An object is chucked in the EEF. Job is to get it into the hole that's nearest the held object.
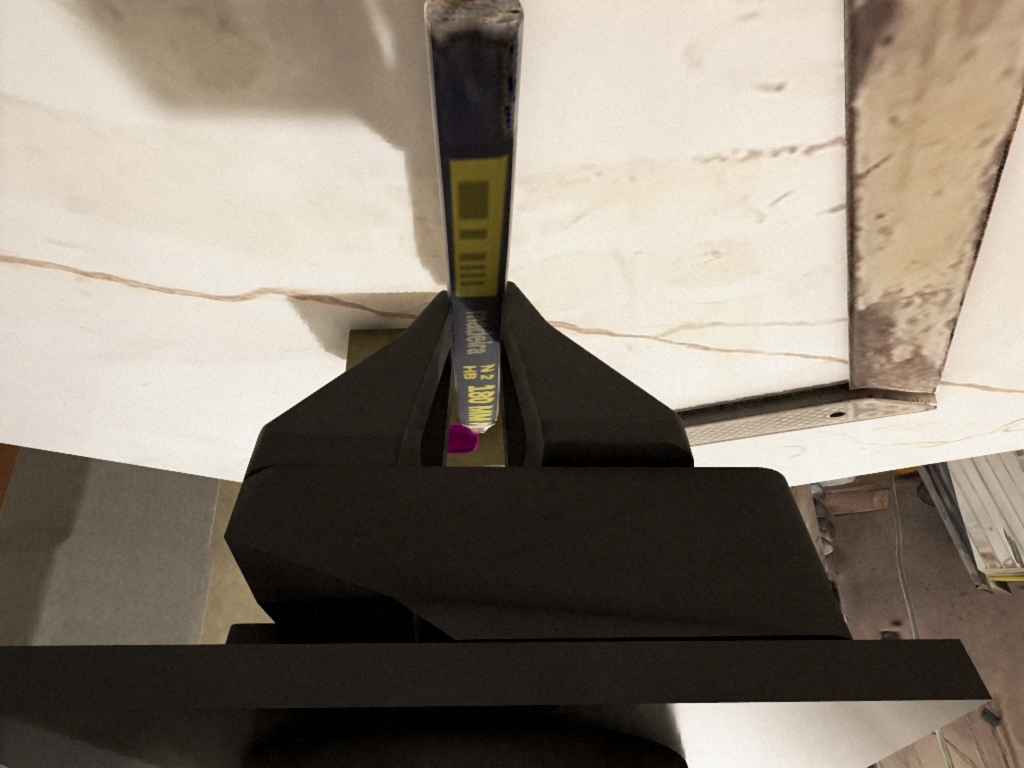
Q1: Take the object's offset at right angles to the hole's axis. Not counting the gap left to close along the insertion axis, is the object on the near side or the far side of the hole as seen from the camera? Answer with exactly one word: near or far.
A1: near
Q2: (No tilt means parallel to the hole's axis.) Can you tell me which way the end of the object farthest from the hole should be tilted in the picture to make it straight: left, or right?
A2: Left
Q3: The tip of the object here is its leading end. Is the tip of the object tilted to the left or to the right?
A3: The tip is tilted to the left.
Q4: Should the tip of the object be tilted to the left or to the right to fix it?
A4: The tip should be tilted to the right.
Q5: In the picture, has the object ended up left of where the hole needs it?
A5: No
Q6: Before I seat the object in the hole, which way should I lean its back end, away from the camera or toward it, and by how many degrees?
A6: Toward the camera, by 2 degrees.
